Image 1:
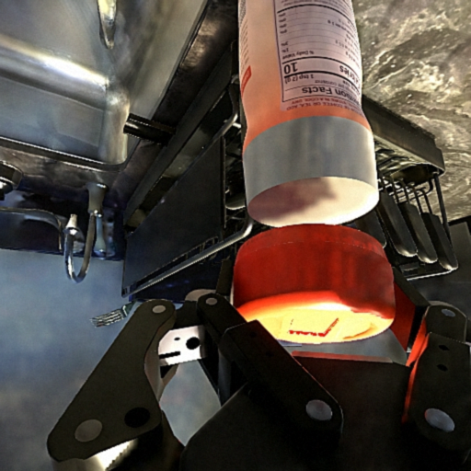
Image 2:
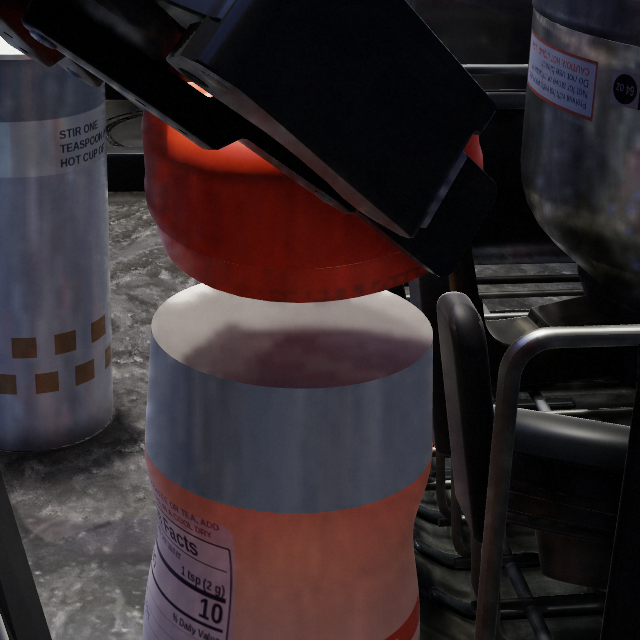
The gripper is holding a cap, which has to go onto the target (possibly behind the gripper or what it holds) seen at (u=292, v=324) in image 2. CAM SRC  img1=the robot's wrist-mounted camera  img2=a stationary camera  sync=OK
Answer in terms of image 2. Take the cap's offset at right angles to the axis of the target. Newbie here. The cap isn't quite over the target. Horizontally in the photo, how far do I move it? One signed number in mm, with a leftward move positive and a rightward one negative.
+4.7 mm
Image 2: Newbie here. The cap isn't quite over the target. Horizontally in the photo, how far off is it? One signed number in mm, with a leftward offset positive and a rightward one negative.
-4.7 mm
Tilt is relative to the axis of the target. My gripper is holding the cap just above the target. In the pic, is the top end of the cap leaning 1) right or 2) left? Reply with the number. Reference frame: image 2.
2
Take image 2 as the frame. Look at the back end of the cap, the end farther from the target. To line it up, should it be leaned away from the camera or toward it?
Away
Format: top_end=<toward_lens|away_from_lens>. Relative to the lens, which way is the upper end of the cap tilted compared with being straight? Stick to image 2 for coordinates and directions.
top_end=toward_lens
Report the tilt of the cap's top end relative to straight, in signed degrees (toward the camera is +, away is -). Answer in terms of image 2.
+11.0°
